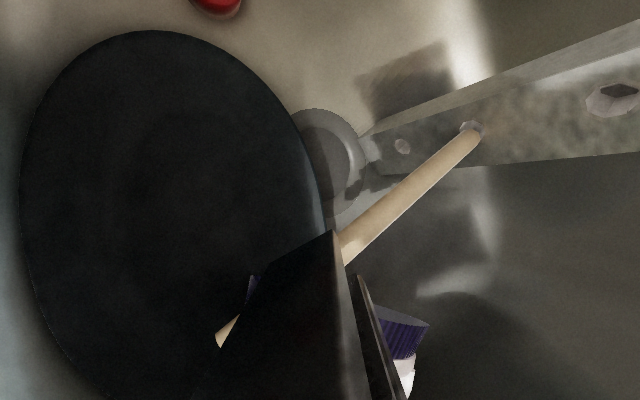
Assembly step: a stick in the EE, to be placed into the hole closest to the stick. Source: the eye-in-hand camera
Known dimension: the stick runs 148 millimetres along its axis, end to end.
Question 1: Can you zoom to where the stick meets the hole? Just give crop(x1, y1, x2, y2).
crop(420, 100, 520, 200)
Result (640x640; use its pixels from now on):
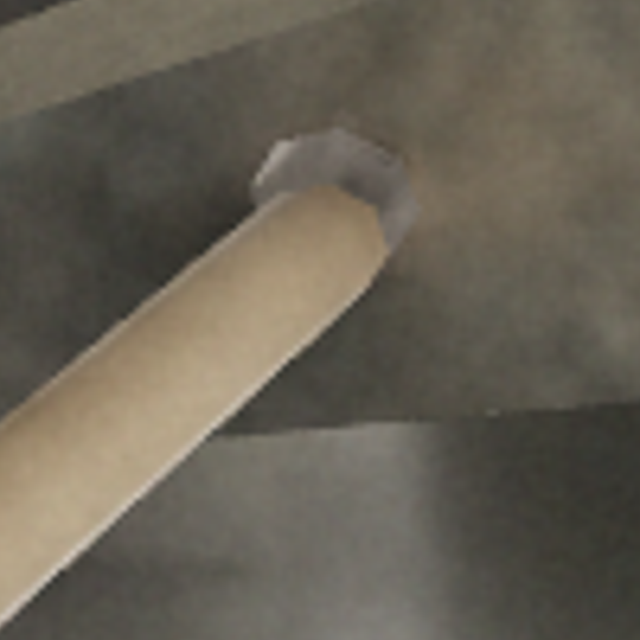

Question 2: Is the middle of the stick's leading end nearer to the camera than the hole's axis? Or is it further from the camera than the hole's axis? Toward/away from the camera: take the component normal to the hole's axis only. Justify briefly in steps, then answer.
Leading end at (318, 244), hole at (332, 201)
Gap along the axis ≈ 1.8 mm
Pushed straight in, it lands at (329, 233)
Its miss has a component of 28.9 px further from the camera
Scale that way ≈ 10.79 px/mm
Offset = 28.9 / 10.79 = 2.7 mm
Answer: further

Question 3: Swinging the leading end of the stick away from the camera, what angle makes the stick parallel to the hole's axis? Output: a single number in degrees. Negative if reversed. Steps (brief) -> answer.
If it were straight, the stick would be seen about 39° from end-on
It's seen about 33° from end-on
Its rear end leans 39 - 33 = 6° nearer to the camera, so its leading end points further from the camera
Answer: -6

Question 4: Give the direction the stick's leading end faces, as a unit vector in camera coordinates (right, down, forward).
[0.74, -0.53, 0.42]

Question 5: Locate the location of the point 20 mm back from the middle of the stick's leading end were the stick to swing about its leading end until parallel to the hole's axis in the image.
(196, 375)

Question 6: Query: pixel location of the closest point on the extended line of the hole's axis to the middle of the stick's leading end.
(321, 212)
